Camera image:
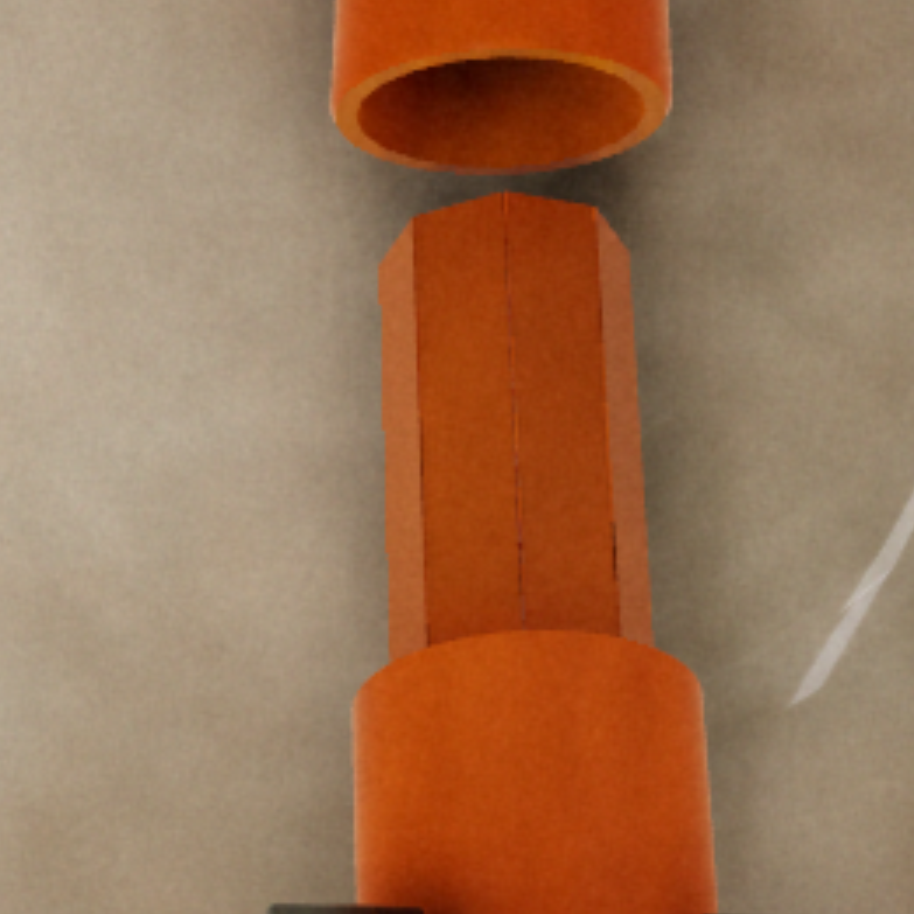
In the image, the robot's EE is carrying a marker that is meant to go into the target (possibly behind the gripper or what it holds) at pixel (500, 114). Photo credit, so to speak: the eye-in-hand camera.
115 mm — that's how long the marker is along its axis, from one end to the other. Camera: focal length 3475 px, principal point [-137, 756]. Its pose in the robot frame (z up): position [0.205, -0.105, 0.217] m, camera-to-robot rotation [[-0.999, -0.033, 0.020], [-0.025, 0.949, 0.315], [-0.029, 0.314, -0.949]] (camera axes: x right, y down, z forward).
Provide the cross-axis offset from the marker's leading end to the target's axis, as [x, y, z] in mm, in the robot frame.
[1.8, -4.9, 8.5]

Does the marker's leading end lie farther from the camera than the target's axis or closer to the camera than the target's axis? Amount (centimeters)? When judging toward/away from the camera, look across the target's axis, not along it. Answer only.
1.00 cm farther

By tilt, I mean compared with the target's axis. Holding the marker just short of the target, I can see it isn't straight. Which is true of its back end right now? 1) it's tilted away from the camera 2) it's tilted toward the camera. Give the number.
2

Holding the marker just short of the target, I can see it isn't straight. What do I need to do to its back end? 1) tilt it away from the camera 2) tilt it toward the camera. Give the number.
1

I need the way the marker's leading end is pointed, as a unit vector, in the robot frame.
[0.00, -0.74, -0.68]

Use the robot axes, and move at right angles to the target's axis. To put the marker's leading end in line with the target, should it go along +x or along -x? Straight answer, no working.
+x

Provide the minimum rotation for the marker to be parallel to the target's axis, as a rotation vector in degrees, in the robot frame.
[-12, 0, 0]

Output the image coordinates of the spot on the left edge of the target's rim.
[355, 118]

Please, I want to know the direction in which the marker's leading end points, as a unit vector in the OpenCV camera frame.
[0.04, -0.91, 0.41]

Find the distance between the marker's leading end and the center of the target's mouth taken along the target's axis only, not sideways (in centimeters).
0.44

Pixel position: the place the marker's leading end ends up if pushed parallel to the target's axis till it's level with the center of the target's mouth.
[503, 184]

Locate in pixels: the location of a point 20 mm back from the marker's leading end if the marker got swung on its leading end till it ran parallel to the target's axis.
[501, 612]

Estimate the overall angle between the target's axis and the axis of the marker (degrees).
12
